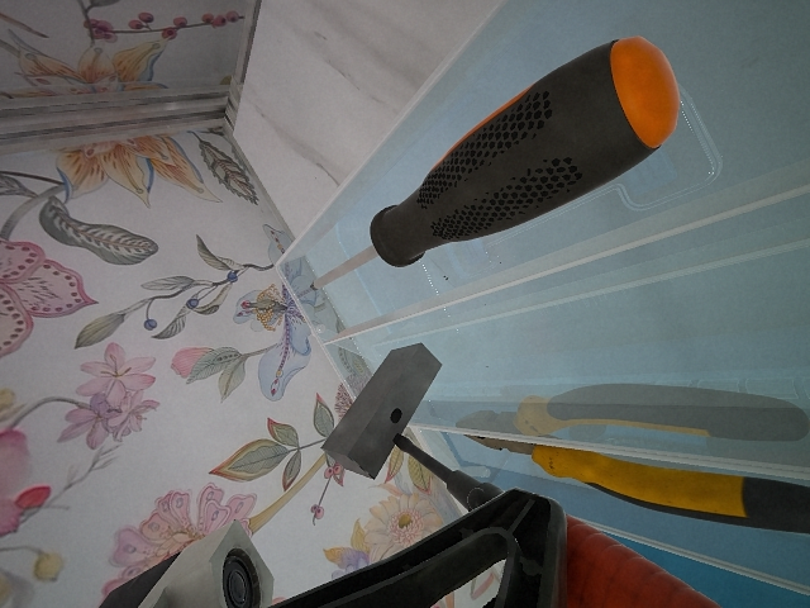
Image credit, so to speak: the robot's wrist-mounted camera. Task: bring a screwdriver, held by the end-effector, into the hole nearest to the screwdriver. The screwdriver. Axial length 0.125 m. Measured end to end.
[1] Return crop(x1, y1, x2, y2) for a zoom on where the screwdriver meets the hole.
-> crop(330, 380, 460, 510)
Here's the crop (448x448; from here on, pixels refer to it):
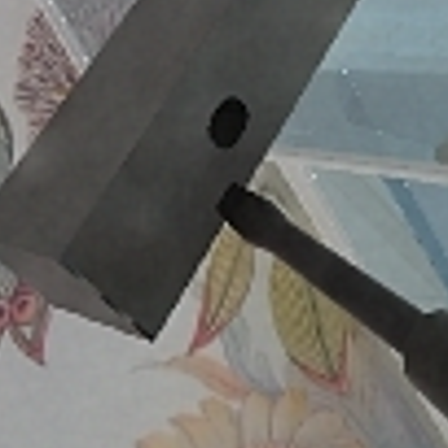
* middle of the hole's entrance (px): [228, 122]
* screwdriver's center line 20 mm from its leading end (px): [294, 247]
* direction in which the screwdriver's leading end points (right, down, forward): [-0.43, 0.06, 0.90]
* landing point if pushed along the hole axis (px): [216, 195]
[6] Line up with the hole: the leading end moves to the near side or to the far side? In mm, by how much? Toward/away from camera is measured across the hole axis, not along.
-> 1 mm to the far side
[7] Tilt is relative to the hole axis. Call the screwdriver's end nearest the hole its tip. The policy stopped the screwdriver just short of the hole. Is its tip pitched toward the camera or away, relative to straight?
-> Its tip is pitched away from the camera.
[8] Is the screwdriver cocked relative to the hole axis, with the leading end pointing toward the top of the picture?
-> yes
